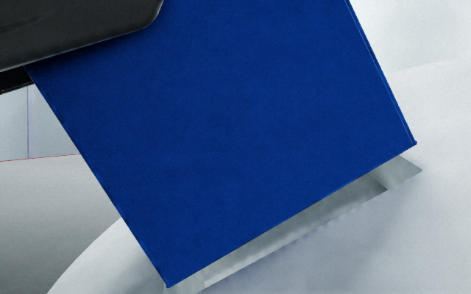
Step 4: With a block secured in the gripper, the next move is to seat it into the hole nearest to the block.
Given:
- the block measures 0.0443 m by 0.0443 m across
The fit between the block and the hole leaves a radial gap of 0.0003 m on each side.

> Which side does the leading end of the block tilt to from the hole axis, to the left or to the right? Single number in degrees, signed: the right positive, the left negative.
0

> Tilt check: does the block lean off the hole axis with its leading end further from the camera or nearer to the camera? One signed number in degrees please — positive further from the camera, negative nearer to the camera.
-1

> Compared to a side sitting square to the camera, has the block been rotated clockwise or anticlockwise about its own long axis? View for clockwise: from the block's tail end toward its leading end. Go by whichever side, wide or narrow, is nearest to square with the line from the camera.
Anticlockwise

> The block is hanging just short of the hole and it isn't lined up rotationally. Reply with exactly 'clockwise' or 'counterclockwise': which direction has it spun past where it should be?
counterclockwise

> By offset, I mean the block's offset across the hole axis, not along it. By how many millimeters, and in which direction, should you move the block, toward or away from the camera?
0.9 mm toward the camera

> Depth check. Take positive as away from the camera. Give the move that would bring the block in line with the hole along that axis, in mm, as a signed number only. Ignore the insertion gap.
-0.9

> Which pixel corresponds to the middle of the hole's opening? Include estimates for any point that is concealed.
(269,194)

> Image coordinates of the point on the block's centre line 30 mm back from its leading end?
(187,41)

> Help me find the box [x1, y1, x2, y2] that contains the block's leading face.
[164, 109, 419, 290]

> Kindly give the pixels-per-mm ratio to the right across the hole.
5.2

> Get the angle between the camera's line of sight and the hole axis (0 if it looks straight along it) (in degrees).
70 degrees

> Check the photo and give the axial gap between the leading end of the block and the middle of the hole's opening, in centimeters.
0.26 cm

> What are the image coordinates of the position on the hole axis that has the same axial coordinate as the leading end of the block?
(263,183)

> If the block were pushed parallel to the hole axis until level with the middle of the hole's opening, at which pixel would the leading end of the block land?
(271,191)
